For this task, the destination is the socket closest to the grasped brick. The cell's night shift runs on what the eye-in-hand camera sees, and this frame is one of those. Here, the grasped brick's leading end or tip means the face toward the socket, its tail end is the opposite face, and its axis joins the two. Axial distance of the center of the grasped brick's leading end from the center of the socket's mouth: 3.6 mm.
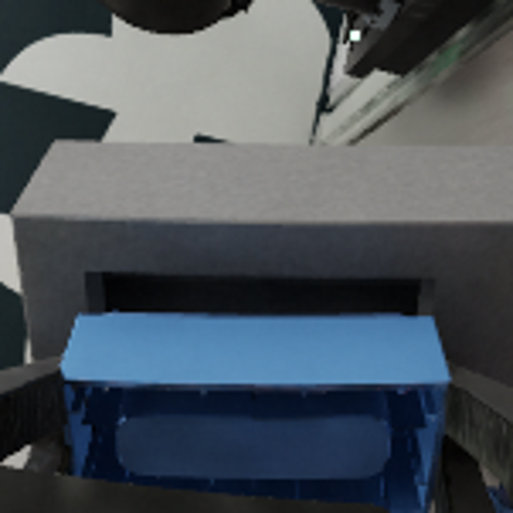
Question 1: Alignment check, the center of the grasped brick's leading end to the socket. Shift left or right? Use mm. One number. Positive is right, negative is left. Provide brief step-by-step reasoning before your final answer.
Leading end at x=255, y=370, socket at x=258, y=349
Gap along the axis ≈ 3.6 mm
Pushed straight in, it lands at x=255, y=358
Its miss has a component of 2.3 px left
Scale that way ≈ 5.16 px/mm
Offset = 2.3 / 5.16 = 0.4 mm
Answer: 0.4
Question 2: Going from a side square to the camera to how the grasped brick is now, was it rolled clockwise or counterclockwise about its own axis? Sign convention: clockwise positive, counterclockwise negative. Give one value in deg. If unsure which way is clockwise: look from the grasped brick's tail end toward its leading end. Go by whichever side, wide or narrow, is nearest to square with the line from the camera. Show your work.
Across its leading end, its midline runs from x=103, y=366 to x=407, y=368
Square to the camera, that would run from x=103, y=364 to x=407, y=370
So it's rolled about 1° counterclockwise
Answer: -1
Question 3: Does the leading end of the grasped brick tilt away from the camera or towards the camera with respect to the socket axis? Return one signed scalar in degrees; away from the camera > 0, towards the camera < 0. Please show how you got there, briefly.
If it were straight, the grasped brick would be seen about 38° from end-on
It's seen about 38° from end-on
Its tail end leans 38 - 38 = 0°
Answer: 0
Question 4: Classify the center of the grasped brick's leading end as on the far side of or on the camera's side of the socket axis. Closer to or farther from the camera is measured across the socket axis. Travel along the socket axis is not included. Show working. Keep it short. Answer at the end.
Leading end at x=255, y=370, socket at x=258, y=349
Gap along the axis ≈ 3.6 mm
Pushed straight in, it lands at x=255, y=358
Its miss has a component of 9.2 px away from the camera
Scale that way ≈ 4.06 px/mm
Offset = 9.2 / 4.06 = 2.3 mm
Answer: far side
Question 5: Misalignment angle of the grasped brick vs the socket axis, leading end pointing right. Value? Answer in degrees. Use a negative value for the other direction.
-1
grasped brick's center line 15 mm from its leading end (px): x=253, y=420
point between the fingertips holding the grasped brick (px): x=257, y=395
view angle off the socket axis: 37 degrees
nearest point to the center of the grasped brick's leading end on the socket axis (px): x=258, y=360
